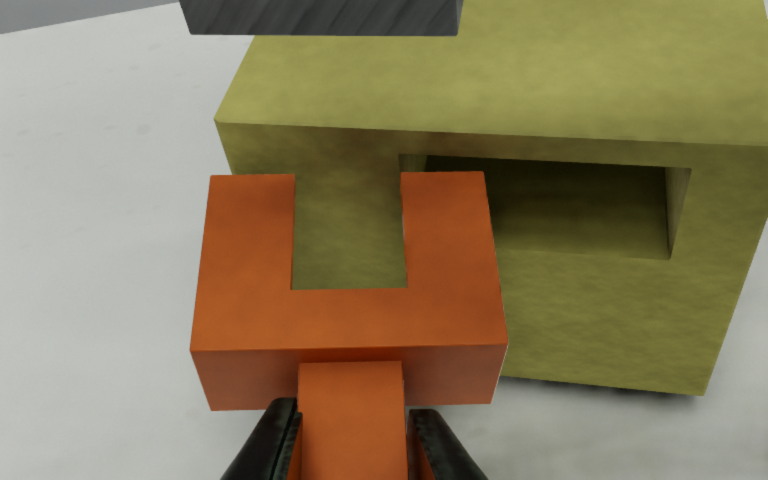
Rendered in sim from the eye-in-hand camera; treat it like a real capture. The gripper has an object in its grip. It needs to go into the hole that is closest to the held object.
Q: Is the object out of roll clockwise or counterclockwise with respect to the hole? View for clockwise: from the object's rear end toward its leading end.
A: clockwise

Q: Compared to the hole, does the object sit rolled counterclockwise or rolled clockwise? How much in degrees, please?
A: 7 deg clockwise

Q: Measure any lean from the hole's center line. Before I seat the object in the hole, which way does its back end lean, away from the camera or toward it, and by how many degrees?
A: Away from the camera, by 4 degrees.

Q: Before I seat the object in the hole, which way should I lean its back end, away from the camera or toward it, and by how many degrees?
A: Toward the camera, by 4 degrees.

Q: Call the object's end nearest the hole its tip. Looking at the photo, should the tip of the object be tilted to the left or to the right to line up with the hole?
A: To the right.

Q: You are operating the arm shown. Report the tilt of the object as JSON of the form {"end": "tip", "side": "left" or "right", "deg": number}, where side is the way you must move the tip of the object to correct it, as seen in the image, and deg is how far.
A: {"end": "tip", "side": "right", "deg": 13}

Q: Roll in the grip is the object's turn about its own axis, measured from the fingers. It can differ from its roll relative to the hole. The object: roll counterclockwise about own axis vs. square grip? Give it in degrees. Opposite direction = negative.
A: 1

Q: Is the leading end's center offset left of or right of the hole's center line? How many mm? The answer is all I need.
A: 34.5 mm left

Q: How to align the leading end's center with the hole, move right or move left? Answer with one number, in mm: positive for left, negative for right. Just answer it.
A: -34.5
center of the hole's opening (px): (537, 208)
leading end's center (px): (348, 209)
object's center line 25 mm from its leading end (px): (350, 325)
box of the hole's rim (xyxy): [397, 153, 692, 260]
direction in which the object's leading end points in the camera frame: [-0.04, -0.80, 0.60]
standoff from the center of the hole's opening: 7.9 mm
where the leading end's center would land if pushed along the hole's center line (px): (357, 180)
